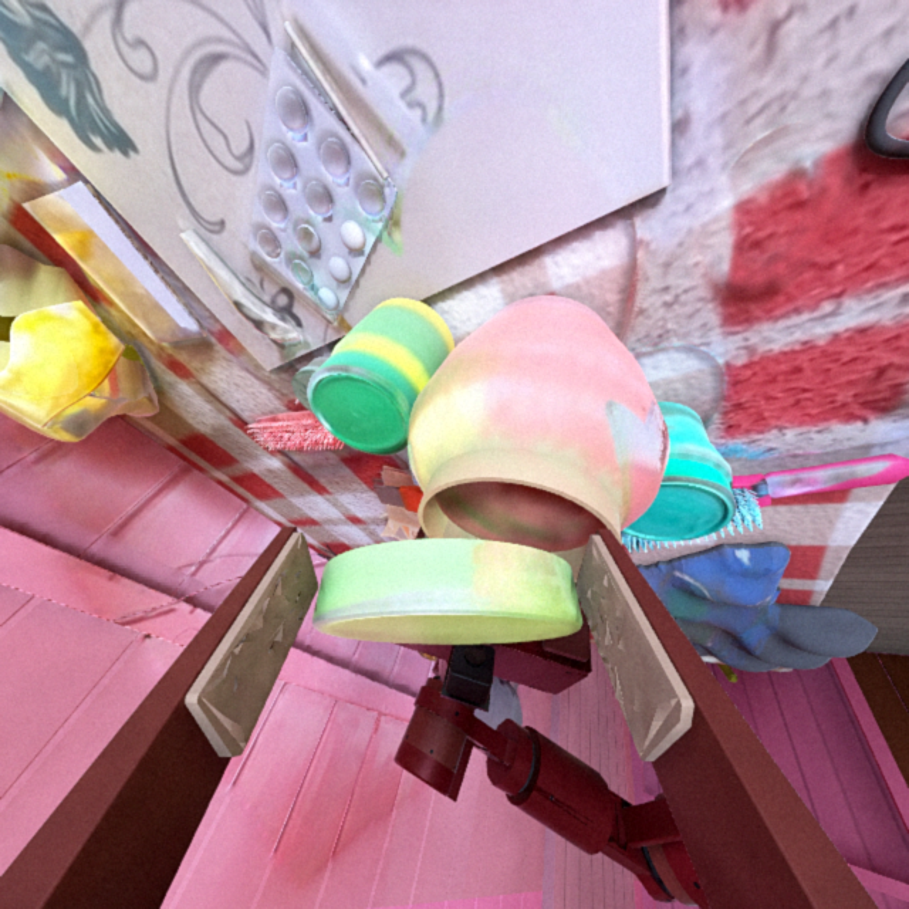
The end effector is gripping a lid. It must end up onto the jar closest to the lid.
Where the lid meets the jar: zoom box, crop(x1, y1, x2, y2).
crop(200, 210, 720, 730)
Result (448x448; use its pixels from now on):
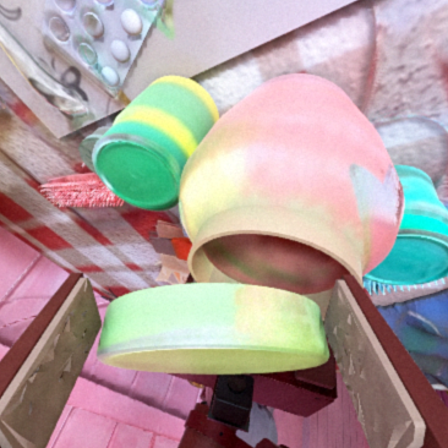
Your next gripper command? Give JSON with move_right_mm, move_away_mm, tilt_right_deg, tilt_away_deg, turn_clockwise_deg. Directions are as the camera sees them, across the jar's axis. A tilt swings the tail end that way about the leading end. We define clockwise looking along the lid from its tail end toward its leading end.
{"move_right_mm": 19.3, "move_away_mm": 2.2, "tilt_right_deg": -15, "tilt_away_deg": -6, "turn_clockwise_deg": 0}
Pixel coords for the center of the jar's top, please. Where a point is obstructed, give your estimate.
(267, 284)
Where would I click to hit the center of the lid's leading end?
(214, 319)
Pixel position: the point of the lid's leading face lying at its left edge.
(112, 319)
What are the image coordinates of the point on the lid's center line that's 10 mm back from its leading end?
(213, 346)
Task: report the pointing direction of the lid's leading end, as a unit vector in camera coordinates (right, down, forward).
[0.00, -0.81, 0.58]
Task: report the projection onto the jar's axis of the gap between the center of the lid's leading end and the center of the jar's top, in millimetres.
22.7
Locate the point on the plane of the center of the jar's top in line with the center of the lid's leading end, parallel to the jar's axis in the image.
(227, 272)
